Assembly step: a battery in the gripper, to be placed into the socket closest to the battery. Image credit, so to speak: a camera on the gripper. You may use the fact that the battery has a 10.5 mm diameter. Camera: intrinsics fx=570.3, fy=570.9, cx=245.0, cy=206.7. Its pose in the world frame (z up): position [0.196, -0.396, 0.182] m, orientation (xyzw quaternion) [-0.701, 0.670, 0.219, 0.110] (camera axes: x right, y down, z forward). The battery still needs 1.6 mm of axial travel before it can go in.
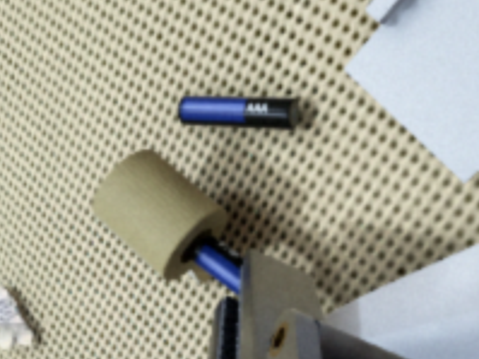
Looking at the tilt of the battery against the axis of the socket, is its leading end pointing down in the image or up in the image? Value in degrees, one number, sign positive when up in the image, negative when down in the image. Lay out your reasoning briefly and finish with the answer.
Leading end at (201, 247)
10 mm back along its center line: (226, 265)
If it were straight, that would be at (224, 267)
The difference has a component of 2.3 px up in the image
At about 3.22 px/mm, that's 2.3 / 3.22 = 0.7 mm
Its back end leans asin(0.7 / 10) = 4° that way, so its leading end points down in the image
Final answer: -4

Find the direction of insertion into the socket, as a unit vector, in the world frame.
[0.55, 0.84, 0.00]

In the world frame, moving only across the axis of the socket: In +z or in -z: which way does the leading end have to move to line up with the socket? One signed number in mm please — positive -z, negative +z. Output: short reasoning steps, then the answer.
Move down in the image ≈ 0.7 mm, along [-0.73, 0.48, 0.49]
Move away from the camera ≈ -0.1 mm, along [-0.41, 0.27, -0.87]
z: 0.7 × 0.49 + -0.1 × -0.87 = 0.4 mm
Final answer: -0.4

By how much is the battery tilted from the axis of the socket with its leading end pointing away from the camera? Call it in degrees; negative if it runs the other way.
2

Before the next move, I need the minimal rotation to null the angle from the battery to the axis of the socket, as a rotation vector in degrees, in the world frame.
[0, 0, -5]
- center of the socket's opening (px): (196, 246)
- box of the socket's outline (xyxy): [180, 228, 212, 263]
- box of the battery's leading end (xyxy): [190, 233, 212, 261]
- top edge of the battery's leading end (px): (211, 234)
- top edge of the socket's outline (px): (211, 229)
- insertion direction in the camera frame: [-0.74, -0.61, 0.29]
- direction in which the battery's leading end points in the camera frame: [-0.78, -0.54, 0.32]
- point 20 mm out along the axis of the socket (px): (243, 286)
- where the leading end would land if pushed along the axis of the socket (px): (198, 244)
